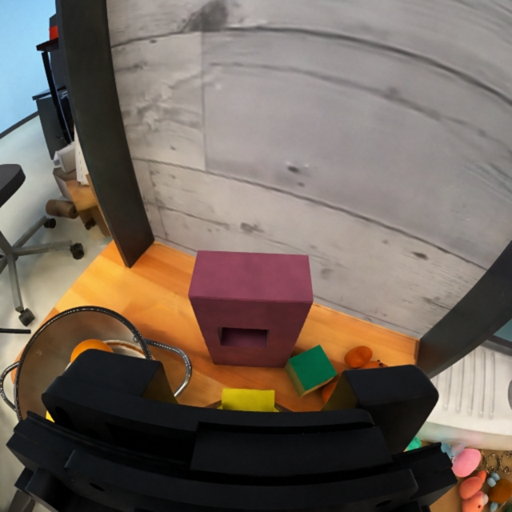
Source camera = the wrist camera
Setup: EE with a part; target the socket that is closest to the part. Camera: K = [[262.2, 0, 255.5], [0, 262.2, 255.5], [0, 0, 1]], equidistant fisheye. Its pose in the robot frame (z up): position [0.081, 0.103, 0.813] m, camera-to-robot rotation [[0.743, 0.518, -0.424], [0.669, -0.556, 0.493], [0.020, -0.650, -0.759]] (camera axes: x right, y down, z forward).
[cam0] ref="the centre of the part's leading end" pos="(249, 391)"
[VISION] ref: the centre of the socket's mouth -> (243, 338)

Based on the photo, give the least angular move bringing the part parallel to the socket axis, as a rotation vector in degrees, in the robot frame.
[-5, -4, 0]
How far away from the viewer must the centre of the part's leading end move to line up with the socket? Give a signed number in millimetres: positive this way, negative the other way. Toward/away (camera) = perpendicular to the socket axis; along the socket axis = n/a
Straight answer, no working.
-2.3
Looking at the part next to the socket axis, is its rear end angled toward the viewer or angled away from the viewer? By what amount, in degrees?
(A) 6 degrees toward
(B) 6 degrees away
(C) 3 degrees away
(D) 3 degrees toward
B
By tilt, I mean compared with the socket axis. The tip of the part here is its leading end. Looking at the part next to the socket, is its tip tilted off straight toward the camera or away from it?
Its tip is tilted off toward the camera.
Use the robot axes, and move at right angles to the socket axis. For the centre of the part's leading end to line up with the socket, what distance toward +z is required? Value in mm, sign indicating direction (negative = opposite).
2.5
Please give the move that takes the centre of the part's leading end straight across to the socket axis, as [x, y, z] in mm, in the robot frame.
[-4.2, -3.5, 2.5]
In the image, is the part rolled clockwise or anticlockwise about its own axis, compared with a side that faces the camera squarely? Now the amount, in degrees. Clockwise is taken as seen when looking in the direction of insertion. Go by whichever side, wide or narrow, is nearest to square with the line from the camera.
anticlockwise, 2 degrees
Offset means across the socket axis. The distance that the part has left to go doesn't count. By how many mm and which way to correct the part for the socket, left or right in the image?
5.5 mm left
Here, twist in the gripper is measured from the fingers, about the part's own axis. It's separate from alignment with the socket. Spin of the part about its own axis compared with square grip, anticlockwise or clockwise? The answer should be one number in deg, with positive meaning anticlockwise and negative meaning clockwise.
2
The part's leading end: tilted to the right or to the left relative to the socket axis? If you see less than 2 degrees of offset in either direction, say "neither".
neither
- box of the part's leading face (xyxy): [222, 387, 274, 393]
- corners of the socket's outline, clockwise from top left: (216, 326), (269, 329), (266, 348), (220, 345)
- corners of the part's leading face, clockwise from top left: (222, 387), (274, 389), (272, 393), (227, 391)
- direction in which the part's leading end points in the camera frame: [0.04, -0.83, 0.56]
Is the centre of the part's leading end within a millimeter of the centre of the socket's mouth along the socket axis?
no
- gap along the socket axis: 34.7 mm
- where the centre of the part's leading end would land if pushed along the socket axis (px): (251, 340)
